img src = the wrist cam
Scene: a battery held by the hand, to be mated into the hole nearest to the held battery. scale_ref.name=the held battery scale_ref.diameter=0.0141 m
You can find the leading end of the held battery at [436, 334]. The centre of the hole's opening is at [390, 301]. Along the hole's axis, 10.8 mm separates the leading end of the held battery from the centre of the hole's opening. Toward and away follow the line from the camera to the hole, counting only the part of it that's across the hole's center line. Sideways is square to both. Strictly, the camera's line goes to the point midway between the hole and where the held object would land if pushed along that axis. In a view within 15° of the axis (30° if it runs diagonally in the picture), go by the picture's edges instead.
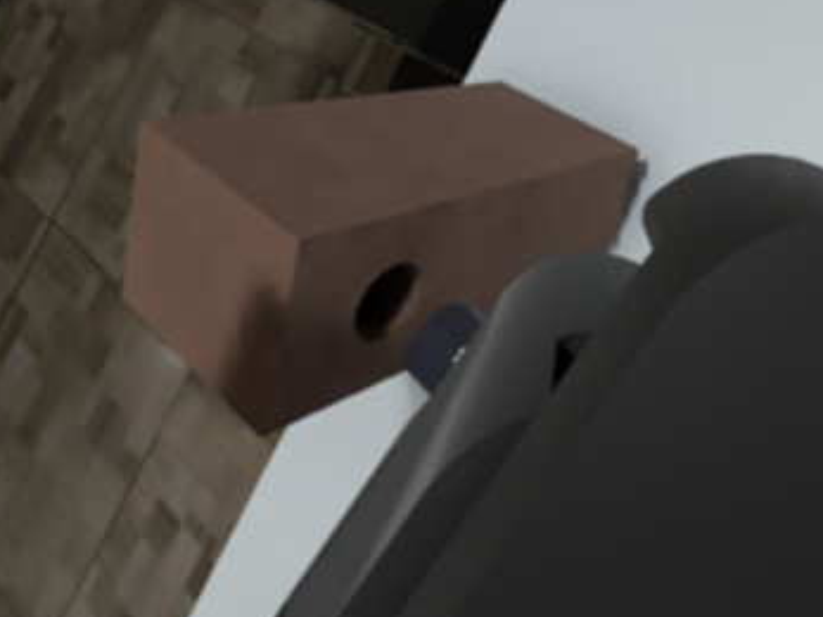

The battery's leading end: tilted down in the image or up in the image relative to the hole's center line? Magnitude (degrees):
Up, 7 degrees

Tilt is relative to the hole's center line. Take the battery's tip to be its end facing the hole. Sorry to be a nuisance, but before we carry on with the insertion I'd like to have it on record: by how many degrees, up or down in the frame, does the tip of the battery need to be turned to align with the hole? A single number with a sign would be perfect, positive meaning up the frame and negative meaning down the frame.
-7°

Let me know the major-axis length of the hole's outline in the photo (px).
92 px

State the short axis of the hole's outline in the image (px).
50 px

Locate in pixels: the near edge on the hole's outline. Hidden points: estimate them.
[369, 286]

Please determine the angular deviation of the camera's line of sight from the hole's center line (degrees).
55 degrees

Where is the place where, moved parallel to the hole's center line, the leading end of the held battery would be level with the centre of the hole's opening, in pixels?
[392, 301]

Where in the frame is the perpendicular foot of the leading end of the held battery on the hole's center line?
[434, 334]
